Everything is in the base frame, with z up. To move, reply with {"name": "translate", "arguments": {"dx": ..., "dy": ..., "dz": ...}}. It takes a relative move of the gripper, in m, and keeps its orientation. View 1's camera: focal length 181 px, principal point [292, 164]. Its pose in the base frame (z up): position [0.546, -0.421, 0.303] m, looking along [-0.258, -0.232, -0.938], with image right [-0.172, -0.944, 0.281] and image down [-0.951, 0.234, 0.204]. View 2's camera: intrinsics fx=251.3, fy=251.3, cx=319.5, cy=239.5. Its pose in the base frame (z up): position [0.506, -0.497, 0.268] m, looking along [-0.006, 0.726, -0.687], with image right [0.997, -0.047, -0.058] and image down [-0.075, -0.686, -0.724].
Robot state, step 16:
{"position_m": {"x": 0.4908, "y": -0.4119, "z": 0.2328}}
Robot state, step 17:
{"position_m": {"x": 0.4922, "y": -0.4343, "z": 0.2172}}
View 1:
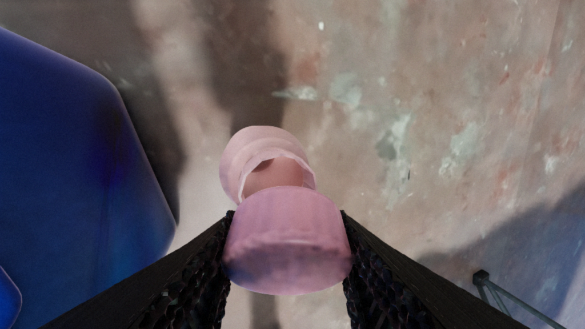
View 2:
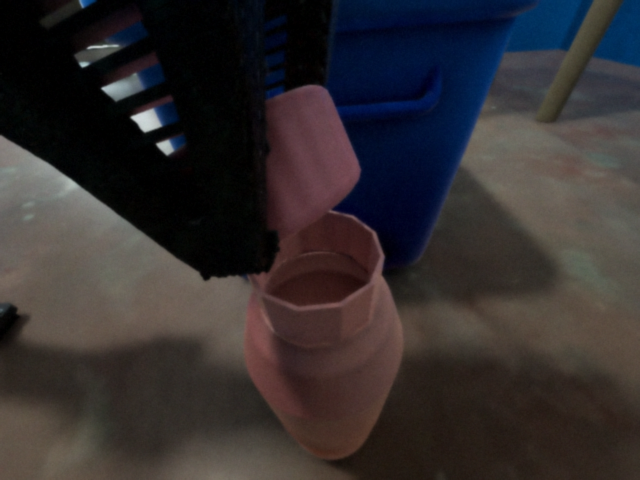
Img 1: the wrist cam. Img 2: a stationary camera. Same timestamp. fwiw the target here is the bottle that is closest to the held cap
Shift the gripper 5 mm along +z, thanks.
{"name": "translate", "arguments": {"dx": 0.0000, "dy": 0.0000, "dz": 0.0050}}

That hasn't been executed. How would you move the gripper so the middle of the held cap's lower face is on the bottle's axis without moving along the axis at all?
{"name": "translate", "arguments": {"dx": 0.0083, "dy": -0.0015, "dz": 0.0000}}
